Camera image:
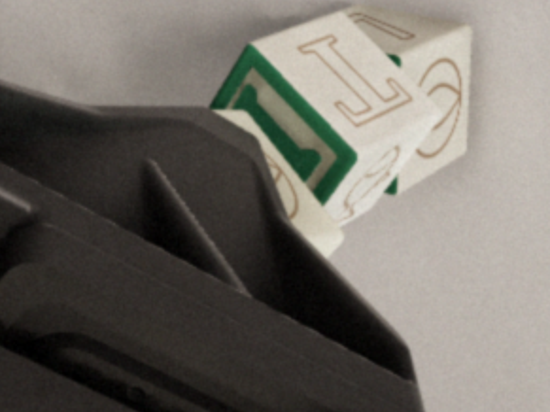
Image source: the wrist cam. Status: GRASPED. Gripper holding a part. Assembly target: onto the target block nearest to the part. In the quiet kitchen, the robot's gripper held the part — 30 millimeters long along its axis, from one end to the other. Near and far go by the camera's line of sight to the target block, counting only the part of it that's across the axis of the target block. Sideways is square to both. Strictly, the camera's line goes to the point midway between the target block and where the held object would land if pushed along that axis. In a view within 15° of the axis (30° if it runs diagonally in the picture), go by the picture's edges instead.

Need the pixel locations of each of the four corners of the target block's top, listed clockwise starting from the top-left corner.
[246, 39], [360, 157], [281, 264], [179, 149]
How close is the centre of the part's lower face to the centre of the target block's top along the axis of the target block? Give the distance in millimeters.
12.9 mm
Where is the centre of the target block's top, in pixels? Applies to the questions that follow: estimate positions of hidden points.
[264, 153]
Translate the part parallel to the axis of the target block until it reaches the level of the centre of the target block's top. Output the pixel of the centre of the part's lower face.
[289, 204]
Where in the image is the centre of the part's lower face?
[245, 228]
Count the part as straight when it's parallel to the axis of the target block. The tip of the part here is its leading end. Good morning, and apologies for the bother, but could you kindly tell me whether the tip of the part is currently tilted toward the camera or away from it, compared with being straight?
Away
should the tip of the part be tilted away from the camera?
no
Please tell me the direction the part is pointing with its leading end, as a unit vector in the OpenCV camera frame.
[0.56, 0.10, 0.82]
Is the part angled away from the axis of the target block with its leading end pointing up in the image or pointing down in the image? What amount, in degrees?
13° down
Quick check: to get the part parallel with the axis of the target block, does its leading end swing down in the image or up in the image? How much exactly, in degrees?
13° up
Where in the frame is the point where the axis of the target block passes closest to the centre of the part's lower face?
[219, 175]
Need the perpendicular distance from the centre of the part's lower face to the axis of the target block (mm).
10.2
